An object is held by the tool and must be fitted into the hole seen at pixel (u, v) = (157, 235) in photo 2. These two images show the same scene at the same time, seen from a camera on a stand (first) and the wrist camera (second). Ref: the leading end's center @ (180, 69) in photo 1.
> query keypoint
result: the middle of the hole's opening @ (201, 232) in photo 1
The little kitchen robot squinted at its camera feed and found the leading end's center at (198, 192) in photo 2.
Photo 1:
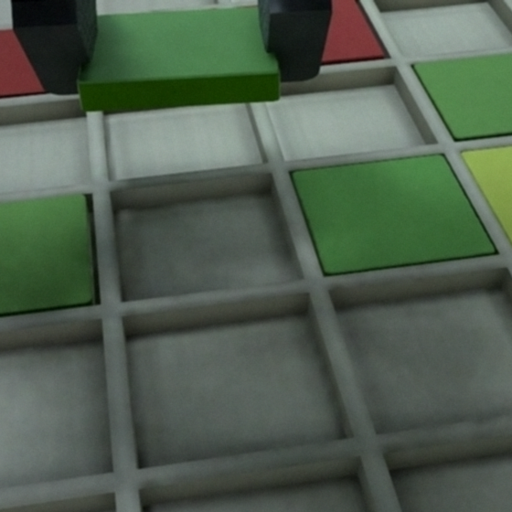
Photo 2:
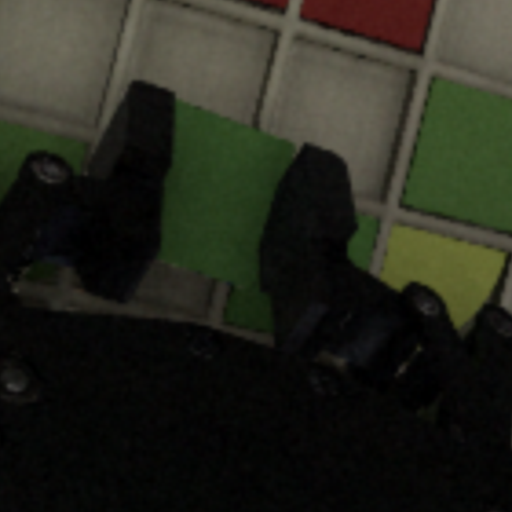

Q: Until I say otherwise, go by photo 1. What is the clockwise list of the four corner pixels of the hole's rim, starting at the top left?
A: (108, 191), (272, 172), (305, 279), (119, 303)

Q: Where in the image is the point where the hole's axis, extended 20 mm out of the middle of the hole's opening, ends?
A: (191, 109)

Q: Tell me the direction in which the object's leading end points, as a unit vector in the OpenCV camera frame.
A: [0.03, 0.71, 0.70]

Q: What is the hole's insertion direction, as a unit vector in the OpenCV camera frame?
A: [0.02, 0.61, 0.79]

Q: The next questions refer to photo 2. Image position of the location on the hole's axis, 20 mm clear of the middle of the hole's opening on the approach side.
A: (183, 252)

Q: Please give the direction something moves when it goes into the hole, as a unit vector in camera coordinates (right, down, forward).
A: [-0.24, -0.03, 0.97]

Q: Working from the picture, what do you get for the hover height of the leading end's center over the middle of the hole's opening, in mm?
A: 20

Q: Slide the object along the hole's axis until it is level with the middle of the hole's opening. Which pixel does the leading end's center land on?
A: (171, 180)

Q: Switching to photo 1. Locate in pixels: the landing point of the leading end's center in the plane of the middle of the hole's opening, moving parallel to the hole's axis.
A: (192, 192)

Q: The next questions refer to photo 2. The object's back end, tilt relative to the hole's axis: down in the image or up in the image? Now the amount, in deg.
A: 7 degrees up

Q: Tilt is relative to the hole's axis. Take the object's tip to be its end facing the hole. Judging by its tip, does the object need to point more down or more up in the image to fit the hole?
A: up

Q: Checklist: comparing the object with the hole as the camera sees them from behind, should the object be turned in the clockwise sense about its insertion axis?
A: No

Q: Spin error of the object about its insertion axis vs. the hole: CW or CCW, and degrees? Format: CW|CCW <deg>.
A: CW 5

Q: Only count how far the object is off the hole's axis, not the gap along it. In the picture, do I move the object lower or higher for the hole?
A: Move it lower in the picture.

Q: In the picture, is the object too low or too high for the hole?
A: It's too high in the picture.

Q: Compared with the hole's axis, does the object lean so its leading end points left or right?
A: left

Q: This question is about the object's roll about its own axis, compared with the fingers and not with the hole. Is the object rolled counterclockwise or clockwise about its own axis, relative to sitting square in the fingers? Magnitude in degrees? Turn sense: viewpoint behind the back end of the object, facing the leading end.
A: 0 degrees

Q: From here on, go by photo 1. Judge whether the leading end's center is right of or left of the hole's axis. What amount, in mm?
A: 1 mm left
